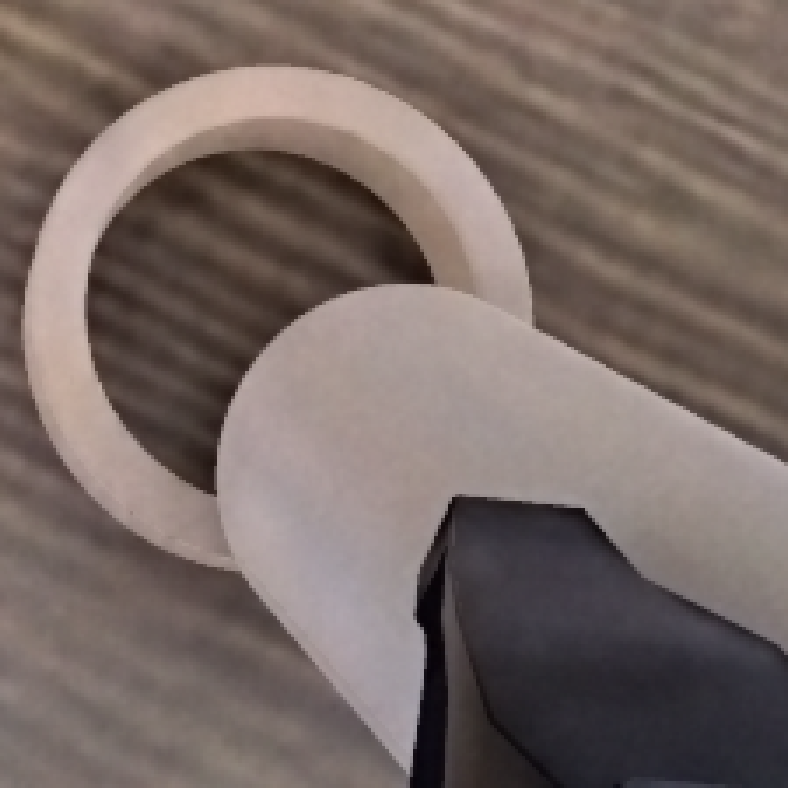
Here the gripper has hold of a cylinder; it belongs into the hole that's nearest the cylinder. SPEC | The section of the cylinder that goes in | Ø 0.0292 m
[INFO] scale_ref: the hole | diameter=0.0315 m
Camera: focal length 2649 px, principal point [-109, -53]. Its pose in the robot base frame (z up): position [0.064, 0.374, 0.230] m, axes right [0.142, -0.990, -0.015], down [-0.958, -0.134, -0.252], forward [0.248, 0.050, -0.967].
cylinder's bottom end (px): [400, 470]
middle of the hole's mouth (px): [281, 310]
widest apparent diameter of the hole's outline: 403 px
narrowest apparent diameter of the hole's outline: 383 px
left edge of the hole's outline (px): [83, 310]
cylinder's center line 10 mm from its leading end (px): [440, 502]
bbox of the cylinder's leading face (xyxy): [214, 282, 583, 657]
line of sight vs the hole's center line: 10°
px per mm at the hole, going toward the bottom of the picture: 12.4
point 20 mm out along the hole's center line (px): [316, 277]
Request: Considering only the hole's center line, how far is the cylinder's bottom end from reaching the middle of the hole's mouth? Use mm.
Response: Unclear when looking along the axis: roughly 0 to 18 mm. A look from the side would settle it.
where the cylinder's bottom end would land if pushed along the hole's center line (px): [387, 475]
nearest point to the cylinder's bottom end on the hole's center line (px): [291, 301]
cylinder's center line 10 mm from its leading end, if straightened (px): [423, 462]
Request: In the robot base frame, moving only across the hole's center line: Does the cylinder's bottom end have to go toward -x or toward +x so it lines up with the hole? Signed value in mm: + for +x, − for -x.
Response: 11.8
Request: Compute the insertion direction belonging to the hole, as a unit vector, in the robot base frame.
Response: [0.00, 0.00, -1.00]
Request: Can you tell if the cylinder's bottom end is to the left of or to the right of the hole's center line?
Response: right
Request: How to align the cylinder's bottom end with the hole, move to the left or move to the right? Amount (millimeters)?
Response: left, 7.9 mm
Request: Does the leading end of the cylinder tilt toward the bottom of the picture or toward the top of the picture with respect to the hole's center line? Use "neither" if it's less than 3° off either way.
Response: up
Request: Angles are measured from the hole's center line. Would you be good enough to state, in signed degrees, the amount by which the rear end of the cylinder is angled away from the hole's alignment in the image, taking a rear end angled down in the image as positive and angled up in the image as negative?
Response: +17°
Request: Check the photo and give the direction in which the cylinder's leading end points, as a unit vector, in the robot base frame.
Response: [0.27, 0.16, -0.95]
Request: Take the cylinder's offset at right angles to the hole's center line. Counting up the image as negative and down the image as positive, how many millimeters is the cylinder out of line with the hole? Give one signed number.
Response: +13.1 mm
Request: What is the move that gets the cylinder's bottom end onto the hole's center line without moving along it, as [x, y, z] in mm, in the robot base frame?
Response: [11.8, 9.7, 0.0]
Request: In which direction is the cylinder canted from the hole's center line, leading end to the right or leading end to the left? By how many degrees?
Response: left, 7°
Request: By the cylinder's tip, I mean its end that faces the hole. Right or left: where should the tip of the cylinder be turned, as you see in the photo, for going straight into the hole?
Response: right
